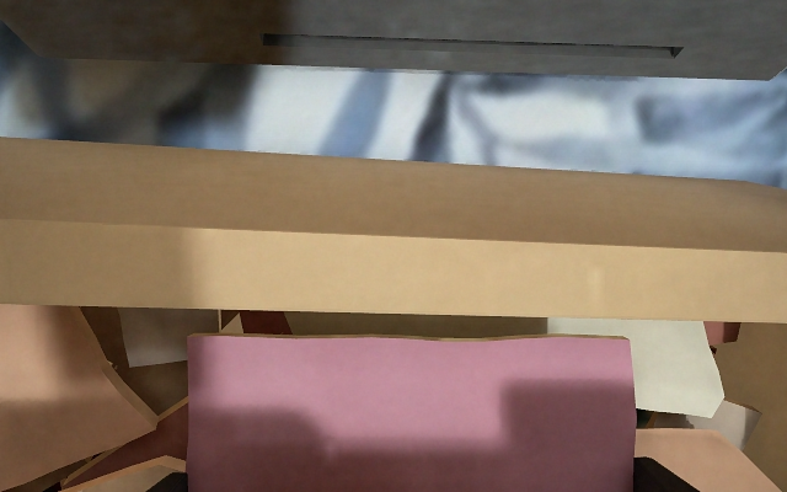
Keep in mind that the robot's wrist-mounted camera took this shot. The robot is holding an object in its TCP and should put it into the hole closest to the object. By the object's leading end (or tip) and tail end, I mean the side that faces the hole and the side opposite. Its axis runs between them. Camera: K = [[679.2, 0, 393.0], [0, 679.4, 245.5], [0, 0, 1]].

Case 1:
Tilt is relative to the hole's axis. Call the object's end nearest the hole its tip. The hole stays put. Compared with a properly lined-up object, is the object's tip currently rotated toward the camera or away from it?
The tip is rotated 14° toward the camera.
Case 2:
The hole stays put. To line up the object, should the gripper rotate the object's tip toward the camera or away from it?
Rotate the tip 14° away from the camera.
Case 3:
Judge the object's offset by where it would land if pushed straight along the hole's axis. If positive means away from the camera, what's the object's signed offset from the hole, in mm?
+1.5 mm
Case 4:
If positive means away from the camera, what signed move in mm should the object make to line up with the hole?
-1.5 mm
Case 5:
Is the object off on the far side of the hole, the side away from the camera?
Yes
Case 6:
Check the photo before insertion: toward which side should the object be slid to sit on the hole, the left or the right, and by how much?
The right, 9.8 mm
